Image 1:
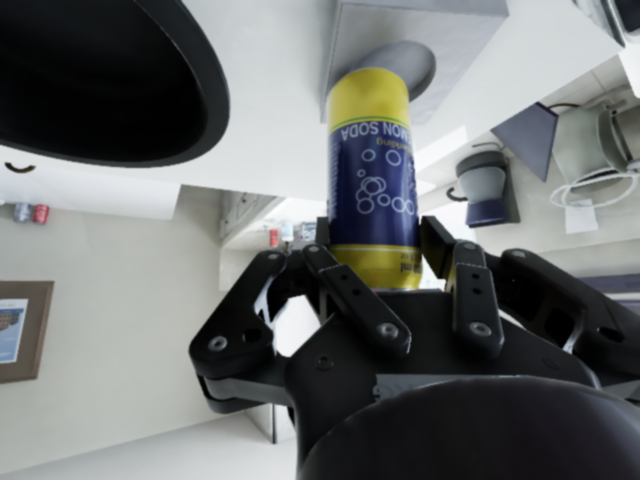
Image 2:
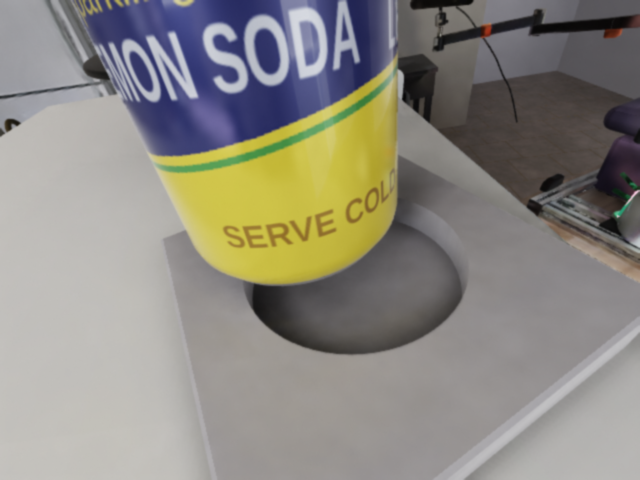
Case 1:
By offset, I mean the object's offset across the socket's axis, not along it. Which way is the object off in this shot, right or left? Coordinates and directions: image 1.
It's off to the left.
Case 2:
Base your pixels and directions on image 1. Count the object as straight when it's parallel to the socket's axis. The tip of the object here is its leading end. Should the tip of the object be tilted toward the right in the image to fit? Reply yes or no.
no
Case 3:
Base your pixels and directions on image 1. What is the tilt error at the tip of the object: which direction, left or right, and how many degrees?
Right, 3°
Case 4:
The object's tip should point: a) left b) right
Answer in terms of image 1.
a
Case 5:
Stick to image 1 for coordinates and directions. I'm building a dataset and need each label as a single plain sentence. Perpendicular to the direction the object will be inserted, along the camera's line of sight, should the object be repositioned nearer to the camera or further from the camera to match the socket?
It should be repositioned nearer to the camera.
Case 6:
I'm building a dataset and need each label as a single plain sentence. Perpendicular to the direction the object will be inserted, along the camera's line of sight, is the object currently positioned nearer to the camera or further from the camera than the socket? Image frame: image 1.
It is positioned further from the camera.
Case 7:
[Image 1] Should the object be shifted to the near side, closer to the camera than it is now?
Yes
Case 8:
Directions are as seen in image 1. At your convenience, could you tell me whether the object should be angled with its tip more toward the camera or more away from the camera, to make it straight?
Toward
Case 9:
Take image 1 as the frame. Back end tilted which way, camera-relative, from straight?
Toward the camera.
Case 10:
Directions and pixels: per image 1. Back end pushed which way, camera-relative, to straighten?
Away from the camera.
